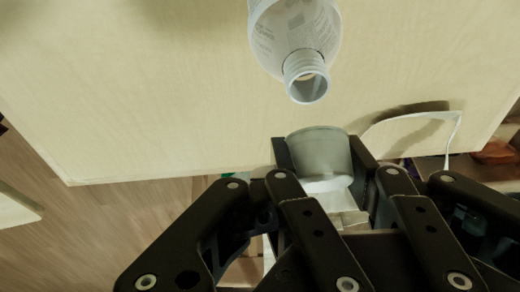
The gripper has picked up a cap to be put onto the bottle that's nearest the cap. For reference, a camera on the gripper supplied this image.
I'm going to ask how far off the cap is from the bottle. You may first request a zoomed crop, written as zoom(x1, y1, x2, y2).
zoom(200, 20, 390, 210)
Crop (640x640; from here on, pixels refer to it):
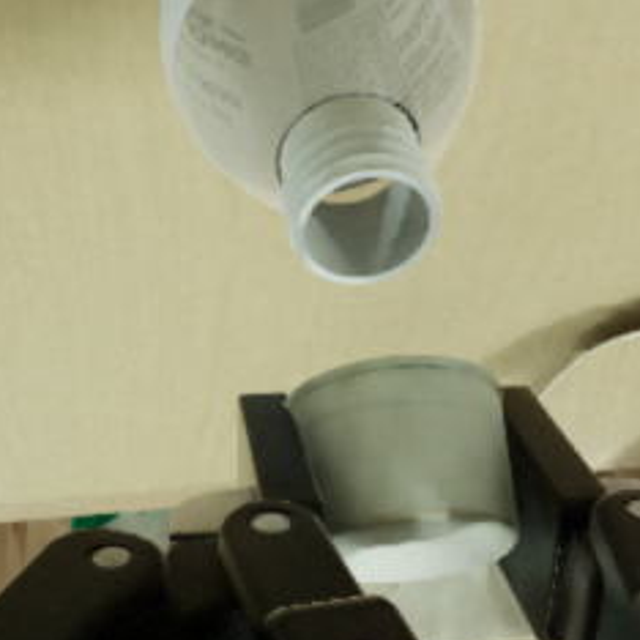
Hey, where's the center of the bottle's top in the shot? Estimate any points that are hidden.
(366, 229)
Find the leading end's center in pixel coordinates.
(389, 403)
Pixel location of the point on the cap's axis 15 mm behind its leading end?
(401, 498)
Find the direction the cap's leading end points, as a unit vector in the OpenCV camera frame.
[-0.04, -0.91, 0.40]
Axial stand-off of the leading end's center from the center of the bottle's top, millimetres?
39 mm
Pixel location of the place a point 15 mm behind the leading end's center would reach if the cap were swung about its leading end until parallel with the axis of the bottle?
(408, 483)
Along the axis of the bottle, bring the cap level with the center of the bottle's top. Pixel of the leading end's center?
(349, 233)
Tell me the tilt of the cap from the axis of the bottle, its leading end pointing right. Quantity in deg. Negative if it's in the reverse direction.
6
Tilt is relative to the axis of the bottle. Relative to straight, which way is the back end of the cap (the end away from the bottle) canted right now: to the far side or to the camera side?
Far side
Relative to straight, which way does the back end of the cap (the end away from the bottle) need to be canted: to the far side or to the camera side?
Camera side
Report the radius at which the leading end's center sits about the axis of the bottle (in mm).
3
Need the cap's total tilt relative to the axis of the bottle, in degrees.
17
